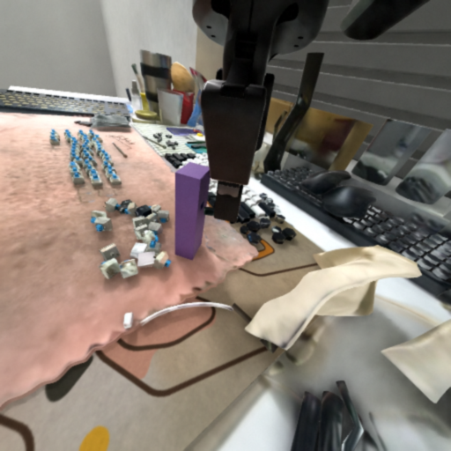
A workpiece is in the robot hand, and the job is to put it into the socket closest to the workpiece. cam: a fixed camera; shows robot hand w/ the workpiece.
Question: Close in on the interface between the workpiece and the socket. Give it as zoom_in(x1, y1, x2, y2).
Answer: zoom_in(150, 150, 250, 250)
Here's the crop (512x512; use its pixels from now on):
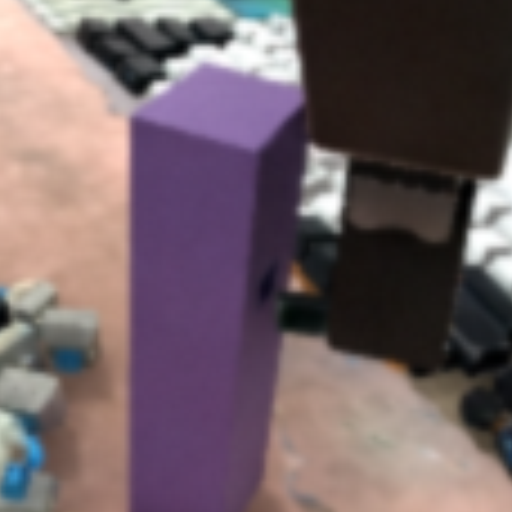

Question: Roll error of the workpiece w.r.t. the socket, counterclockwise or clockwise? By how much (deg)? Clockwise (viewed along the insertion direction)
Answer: Unclear from this view: somewhere between 38 deg clockwise and 10 deg counterclockwise. A closer look or another angle would help.

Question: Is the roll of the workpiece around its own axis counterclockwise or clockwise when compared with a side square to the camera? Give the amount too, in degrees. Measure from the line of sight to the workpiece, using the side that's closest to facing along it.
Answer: Can't tell exactly from this view: probably between 12 deg clockwise and 36 deg counterclockwise. A closer look or another angle would help.

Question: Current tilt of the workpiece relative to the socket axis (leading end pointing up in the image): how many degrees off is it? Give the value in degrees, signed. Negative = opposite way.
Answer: -7

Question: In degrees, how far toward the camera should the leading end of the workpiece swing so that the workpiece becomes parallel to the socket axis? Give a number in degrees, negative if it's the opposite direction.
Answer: 2

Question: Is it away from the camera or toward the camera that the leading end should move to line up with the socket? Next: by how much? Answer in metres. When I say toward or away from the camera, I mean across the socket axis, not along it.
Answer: Hard to tell from this view: somewhere between 0.0050 m toward and 0.0110 m away. I'd look again from closer, or from another side.
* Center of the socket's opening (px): (267, 284)
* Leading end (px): (273, 307)
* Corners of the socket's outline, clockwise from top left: (278, 256), (274, 288), (257, 313), (260, 280)
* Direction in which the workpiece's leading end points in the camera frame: [-0.98, -0.17, 0.12]
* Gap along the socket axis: 0.0016 m
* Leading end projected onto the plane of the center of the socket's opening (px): (265, 304)
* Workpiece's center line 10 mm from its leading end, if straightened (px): (322, 321)
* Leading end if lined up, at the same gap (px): (275, 287)
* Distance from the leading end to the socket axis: 0.0046 m
